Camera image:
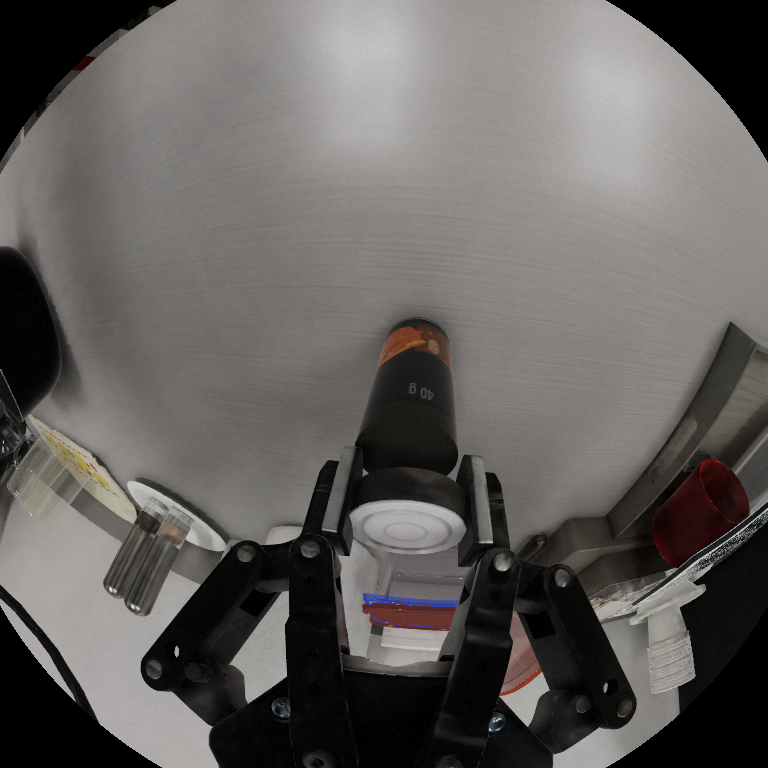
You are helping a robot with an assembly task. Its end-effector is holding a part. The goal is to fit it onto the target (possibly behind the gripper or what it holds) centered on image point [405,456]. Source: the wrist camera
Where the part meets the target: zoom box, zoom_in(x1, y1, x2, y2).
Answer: zoom_in(260, 380, 480, 600)
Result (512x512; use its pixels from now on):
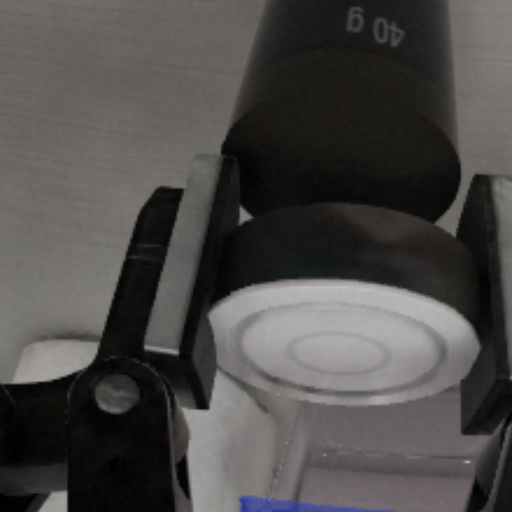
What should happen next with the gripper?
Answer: Shift the part 2.8 mm to the left and 3.7 mm toward the viewer. Then slide it straight on.
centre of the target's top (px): (339, 178)
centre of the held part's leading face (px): (345, 281)
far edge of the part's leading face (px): (337, 338)
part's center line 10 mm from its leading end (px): (340, 338)
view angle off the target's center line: 50°
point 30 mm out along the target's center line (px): (319, 338)
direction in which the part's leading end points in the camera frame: [0.12, -0.60, 0.79]
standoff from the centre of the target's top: 17.7 mm
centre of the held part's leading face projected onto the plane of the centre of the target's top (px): (354, 194)
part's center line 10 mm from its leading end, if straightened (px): (339, 338)
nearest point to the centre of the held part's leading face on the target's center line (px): (328, 267)
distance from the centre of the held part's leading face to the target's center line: 4.6 mm
